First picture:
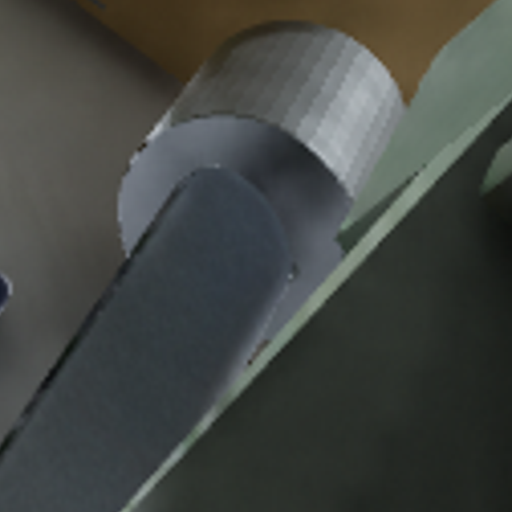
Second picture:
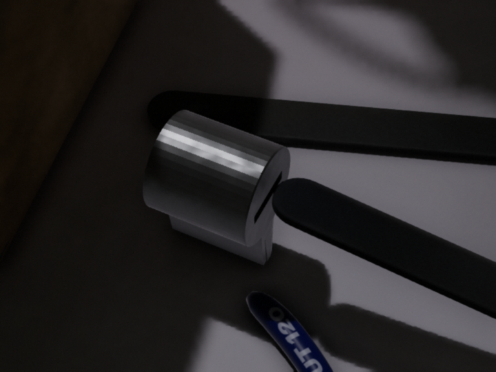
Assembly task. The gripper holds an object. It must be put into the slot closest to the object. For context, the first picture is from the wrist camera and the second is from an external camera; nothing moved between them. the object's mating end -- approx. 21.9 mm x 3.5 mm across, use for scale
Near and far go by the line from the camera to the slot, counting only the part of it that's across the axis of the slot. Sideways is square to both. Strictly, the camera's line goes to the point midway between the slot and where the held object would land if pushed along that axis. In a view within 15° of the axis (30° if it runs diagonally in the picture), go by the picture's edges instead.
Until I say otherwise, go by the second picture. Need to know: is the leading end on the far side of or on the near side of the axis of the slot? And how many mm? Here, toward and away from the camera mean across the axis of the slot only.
8 mm to the near side
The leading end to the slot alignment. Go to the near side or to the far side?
Far side
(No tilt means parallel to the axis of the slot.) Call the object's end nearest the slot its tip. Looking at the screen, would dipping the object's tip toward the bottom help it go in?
Yes
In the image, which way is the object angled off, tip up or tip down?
Tip up
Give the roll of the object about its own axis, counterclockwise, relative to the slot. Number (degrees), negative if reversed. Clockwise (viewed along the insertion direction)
-10.2
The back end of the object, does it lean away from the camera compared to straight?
Yes
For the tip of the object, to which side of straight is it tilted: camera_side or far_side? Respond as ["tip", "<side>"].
["tip", "camera_side"]
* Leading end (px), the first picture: (254, 198)
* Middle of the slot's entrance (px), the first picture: (236, 230)
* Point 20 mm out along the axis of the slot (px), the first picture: (200, 292)
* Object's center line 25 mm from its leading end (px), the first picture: (198, 291)
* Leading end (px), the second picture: (274, 190)
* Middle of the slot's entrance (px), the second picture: (268, 197)
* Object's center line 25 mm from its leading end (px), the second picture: (339, 219)
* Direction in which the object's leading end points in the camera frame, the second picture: [-0.90, -0.41, 0.17]
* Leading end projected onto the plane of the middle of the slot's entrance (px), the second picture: (265, 187)
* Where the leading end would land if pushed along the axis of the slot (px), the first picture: (260, 188)
